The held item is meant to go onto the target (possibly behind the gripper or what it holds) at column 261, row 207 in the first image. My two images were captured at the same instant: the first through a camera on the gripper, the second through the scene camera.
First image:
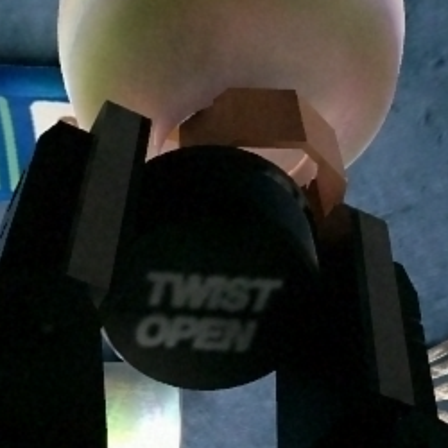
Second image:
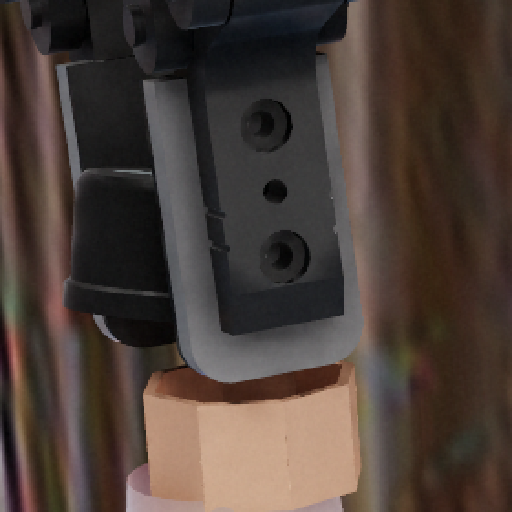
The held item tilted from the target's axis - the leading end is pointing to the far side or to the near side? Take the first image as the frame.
far side
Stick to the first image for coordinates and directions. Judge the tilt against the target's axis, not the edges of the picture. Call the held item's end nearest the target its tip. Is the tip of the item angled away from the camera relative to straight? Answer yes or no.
yes
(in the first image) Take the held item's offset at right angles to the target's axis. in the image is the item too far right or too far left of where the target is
too far left
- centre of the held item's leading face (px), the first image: [206, 243]
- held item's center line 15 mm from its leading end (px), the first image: [210, 301]
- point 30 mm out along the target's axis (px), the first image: [284, 354]
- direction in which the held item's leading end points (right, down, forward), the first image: [-0.02, -0.55, 0.83]
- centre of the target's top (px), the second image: [249, 378]
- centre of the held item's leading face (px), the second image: [192, 311]
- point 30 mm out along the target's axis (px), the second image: [232, 142]
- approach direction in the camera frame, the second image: [0.07, 0.97, 0.21]
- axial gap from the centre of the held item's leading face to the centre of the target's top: 7.5 mm
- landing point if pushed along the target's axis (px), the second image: [197, 369]
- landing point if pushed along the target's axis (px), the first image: [203, 211]
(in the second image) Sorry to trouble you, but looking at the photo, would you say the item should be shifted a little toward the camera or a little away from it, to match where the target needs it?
toward
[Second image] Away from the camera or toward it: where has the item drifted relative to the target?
Away from it
